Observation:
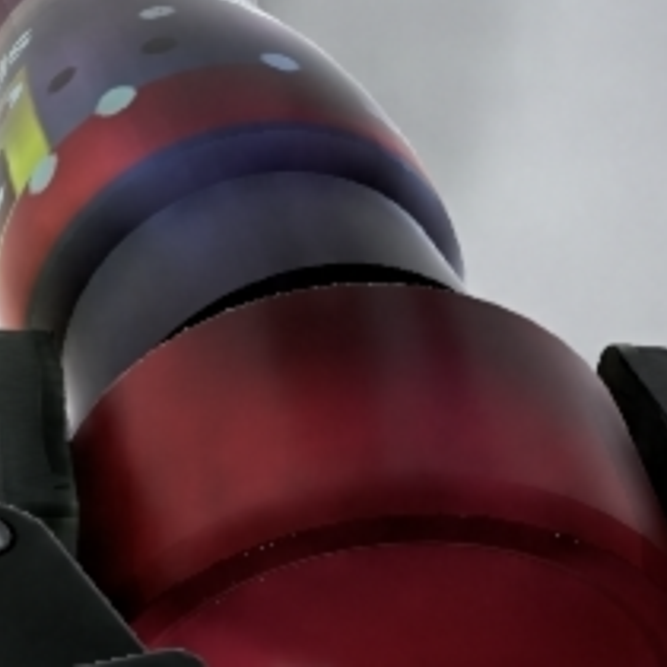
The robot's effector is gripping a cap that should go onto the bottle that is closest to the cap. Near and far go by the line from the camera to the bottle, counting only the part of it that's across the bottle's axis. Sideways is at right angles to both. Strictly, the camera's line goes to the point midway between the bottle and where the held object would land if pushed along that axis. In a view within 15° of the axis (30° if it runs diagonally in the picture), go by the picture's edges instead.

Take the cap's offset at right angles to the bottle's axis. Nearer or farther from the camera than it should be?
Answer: nearer
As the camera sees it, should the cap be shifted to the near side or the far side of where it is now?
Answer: the far side
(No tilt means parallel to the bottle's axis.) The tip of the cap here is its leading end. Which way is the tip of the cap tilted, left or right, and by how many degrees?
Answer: Right, 11 degrees
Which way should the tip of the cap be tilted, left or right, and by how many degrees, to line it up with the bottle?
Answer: Left, 11 degrees
